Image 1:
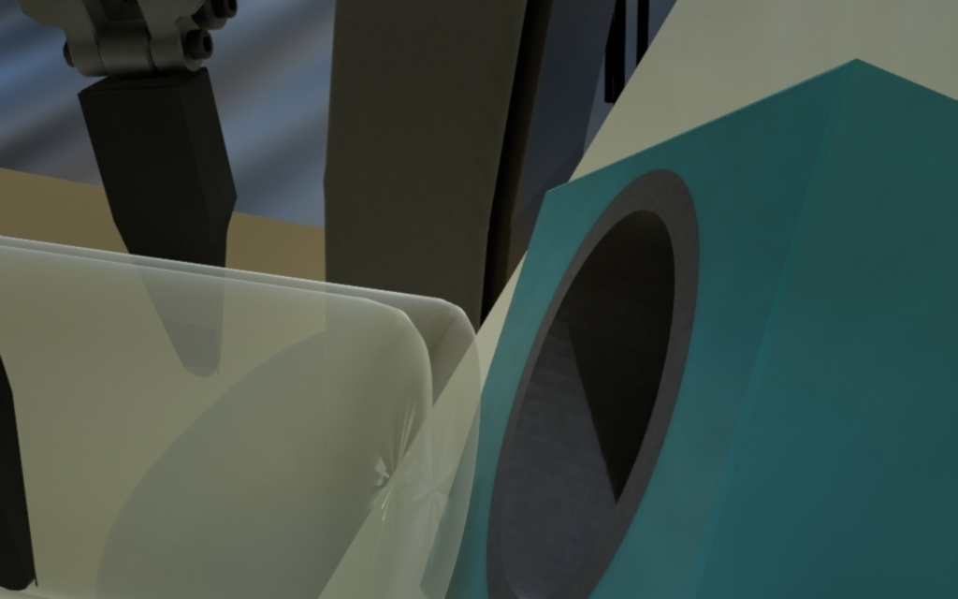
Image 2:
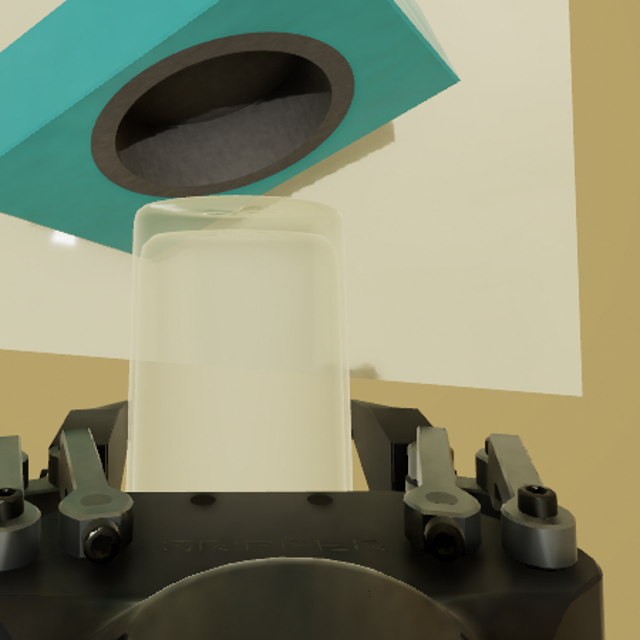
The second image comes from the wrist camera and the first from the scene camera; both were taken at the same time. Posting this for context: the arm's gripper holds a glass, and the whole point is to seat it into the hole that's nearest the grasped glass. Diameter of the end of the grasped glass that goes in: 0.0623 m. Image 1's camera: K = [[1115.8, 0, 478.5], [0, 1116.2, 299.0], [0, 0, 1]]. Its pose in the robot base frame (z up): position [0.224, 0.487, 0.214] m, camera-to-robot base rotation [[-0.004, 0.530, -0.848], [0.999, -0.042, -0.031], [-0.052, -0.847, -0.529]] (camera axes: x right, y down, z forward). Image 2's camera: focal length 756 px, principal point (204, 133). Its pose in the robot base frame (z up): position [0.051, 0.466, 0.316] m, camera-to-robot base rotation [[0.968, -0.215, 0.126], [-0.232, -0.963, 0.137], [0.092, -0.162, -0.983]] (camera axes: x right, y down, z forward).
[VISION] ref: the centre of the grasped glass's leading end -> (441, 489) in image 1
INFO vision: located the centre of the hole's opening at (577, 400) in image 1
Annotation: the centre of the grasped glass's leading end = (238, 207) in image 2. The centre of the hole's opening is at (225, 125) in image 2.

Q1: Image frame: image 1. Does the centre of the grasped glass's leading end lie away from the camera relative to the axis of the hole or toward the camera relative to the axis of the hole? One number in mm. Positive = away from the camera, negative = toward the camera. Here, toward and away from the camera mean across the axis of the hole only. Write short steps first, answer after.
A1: Image 1: leading end at (441, 489), hole at (577, 400)
Image 2: leading end at (238, 207), hole at (225, 125)
Let g be the gap along the axis, d the offset away from image 1's camera, and s the offset downward in image 1
s ≈ 20.2 mm
In image 1 it looks 16.8 mm out along the axis: 0.95 g + 0.3 d - 0.02 s = 16.8
In image 2 it looks -4.0 mm across the axis (right is positive): -0.9 d + 0.45 s = -4.0
Solving: g = 13.5 mm, d = 14.5 mm
Answer: 14.5
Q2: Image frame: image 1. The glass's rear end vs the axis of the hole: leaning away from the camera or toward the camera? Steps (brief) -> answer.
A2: If it were straight, the glass would be seen about 78° from end-on
It's seen about 102° from end-on
Its rear end leans 102 - 78 = 24° away from the camera, so its leading end points toward the camera
Answer: Away
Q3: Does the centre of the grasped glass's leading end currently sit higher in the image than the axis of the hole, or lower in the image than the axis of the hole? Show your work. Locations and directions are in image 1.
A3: Leading end at (441, 489), hole at (577, 400)
Gap along the axis ≈ 13.4 mm
Pushed straight in, it lands at (516, 512)
Its miss has a component of 126.0 px down in the image
Scale that way ≈ 6.22 px/mm
Offset = 126.0 / 6.22 = 20.3 mm
Answer: Lower
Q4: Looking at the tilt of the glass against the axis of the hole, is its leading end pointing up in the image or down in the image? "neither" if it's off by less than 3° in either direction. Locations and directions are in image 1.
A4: Up
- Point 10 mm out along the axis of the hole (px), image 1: (519, 380)
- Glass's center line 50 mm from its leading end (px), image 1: (165, 440)
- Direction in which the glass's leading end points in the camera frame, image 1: [0.97, 0.14, -0.21]
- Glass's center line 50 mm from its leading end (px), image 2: (238, 381)
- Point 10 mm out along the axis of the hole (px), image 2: (235, 154)
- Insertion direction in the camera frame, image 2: [-0.25, -0.81, 0.54]
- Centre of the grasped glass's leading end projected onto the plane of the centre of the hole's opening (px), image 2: (226, 170)
